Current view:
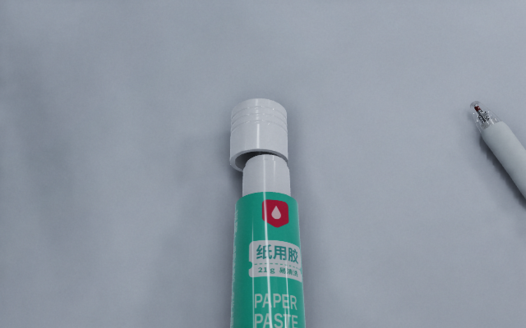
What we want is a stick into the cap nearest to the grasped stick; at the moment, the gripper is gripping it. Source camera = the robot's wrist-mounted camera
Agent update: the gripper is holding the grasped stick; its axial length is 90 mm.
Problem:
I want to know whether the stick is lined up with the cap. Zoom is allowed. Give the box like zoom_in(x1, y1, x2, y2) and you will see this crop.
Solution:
zoom_in(140, 68, 400, 328)
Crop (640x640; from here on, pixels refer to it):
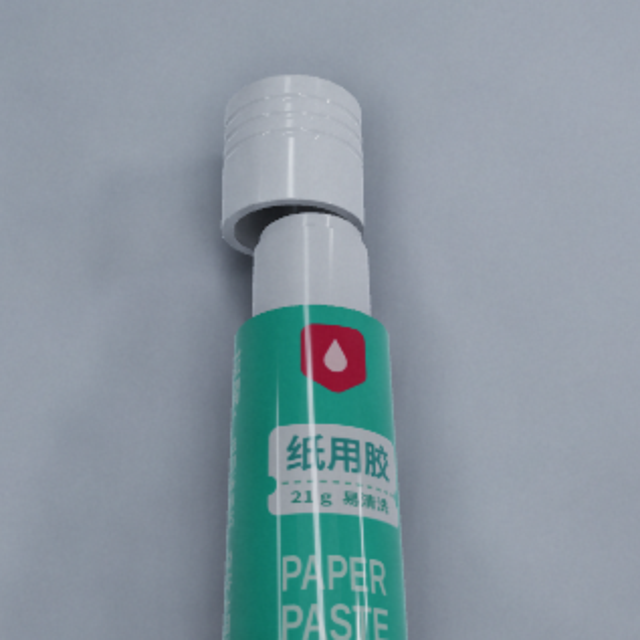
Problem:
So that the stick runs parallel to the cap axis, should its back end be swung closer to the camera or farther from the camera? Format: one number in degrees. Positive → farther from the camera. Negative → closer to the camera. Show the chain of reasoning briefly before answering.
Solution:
If it were straight, the stick would be seen about 64° from end-on
It's seen about 57° from end-on
Its back end leans 64 - 57 = 7° closer to the camera, so its leading end points farther from the camera
=> 7
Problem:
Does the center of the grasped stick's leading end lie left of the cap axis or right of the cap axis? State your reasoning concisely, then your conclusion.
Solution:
Leading end at (310, 240), cap at (292, 232)
Gap along the axis ≈ 2.5 mm
Pushed straight in, it lands at (310, 227)
Its miss has a component of 17.6 px right
Scale that way ≈ 5.71 px/mm
Offset = 17.6 / 5.71 = 3.1 mm
=> right
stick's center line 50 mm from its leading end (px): (314, 535)
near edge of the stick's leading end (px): (310, 212)
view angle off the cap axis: 64°
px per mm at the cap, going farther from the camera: 2.5
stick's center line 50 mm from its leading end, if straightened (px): (312, 543)
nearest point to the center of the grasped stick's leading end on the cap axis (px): (292, 245)
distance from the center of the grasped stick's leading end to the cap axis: 3.7 mm
